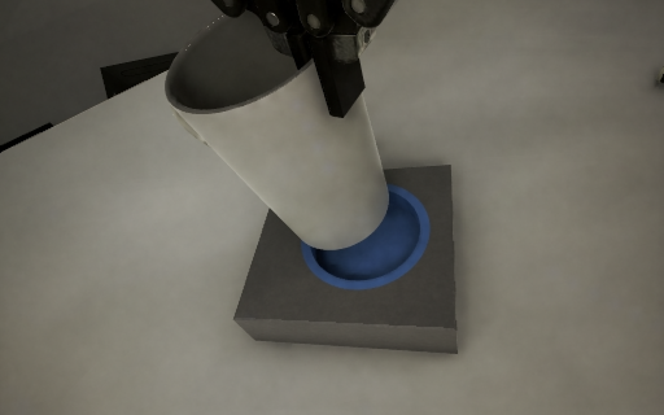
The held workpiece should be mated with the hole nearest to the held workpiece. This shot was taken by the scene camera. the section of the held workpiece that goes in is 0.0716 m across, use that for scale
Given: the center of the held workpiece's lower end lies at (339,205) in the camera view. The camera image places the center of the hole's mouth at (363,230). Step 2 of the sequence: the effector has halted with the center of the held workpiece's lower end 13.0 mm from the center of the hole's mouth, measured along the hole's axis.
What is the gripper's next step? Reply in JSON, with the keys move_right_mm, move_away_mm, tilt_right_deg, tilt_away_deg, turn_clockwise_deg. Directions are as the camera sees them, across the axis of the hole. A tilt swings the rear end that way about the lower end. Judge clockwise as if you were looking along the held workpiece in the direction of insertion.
{"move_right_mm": 9.4, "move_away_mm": -17.9, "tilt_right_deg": 5, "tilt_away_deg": 3, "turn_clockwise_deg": 0}
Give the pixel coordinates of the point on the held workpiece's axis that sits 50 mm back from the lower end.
(312,158)
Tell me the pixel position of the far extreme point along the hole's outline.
(348,193)
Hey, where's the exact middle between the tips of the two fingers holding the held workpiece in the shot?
(338,101)
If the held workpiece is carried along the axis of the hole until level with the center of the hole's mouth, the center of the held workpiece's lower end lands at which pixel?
(343,216)
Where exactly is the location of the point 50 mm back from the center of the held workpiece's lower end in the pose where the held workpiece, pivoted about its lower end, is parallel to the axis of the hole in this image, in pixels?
(318,152)
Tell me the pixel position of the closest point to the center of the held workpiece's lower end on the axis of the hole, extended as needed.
(359,219)
